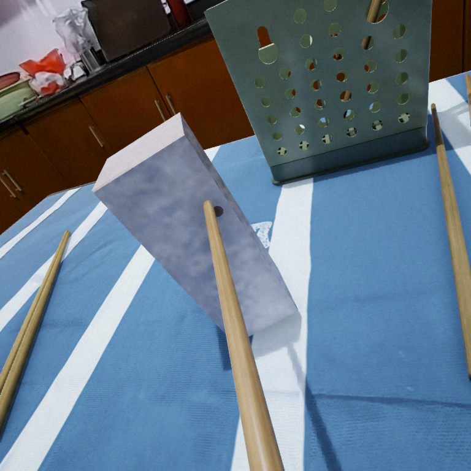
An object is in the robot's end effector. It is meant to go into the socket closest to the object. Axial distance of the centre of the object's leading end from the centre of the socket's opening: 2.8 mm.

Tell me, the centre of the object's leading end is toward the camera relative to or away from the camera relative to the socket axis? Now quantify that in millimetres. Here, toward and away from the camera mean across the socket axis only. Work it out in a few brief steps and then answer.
Leading end at (207, 203), socket at (217, 211)
Gap along the axis ≈ 2.8 mm
Pushed straight in, it lands at (206, 200)
Its miss has a component of 13.9 px toward the camera
Scale that way ≈ 2.21 px/mm
Offset = 13.9 / 2.21 = 6.3 mm
Answer: toward, 6.3 mm
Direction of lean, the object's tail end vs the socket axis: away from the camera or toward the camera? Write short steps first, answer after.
Leading end at (207, 203)
50 mm back along its center line: (228, 295)
If it were straight, that would be at (228, 287)
The difference has a component of 7.9 px away from the camera
At about 2.83 px/mm, that's 7.9 / 2.83 = 2.8 mm
Its tail end leans asin(2.8 / 50) = 3° that way, so its leading end points toward the camera
Answer: away
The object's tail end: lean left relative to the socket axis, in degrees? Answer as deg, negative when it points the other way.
+1
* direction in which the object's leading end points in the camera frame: [-0.18, -0.57, 0.80]
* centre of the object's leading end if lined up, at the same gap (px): (218, 214)
